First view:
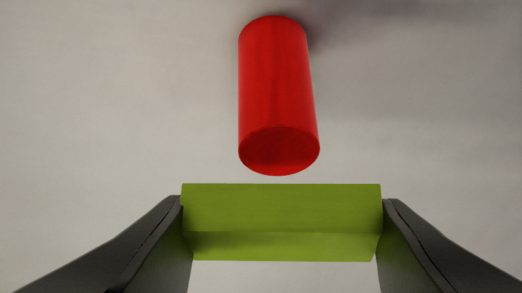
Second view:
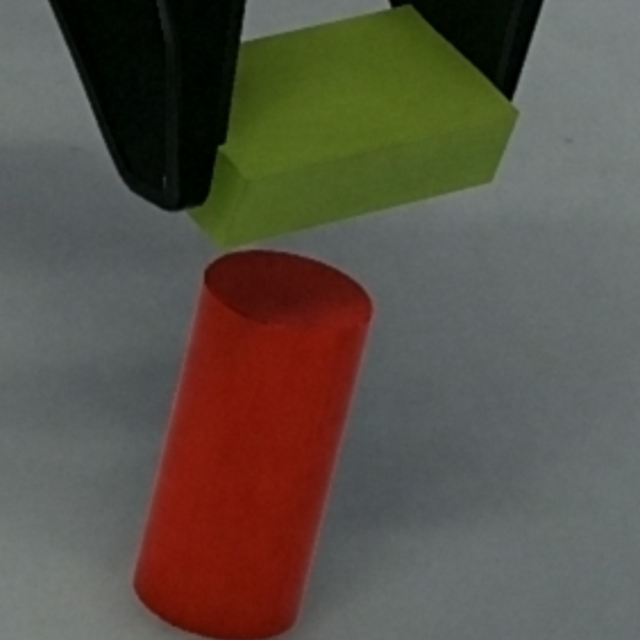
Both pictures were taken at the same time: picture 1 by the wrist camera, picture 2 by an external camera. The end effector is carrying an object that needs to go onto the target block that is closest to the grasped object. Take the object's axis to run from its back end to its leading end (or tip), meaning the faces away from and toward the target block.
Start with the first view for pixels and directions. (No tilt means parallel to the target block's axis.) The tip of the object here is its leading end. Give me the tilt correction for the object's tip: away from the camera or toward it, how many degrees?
Away from the camera, 12°
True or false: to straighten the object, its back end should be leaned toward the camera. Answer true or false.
true
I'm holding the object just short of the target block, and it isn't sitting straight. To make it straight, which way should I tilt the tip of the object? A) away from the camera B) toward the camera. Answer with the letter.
A
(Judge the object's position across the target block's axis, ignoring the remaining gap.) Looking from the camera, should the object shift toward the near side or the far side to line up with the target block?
Far side
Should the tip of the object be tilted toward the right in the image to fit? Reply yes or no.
no
